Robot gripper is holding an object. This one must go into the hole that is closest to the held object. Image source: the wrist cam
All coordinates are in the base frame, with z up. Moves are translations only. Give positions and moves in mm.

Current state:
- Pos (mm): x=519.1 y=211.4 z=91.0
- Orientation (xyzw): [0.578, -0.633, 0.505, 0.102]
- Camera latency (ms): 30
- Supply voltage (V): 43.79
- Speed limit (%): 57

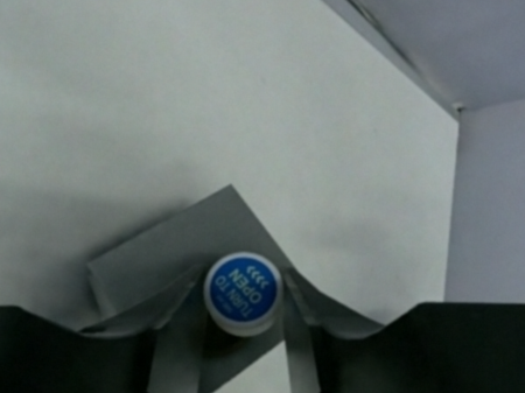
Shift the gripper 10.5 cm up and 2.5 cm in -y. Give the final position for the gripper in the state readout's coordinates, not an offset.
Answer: x=519.1 y=186.4 z=196.0
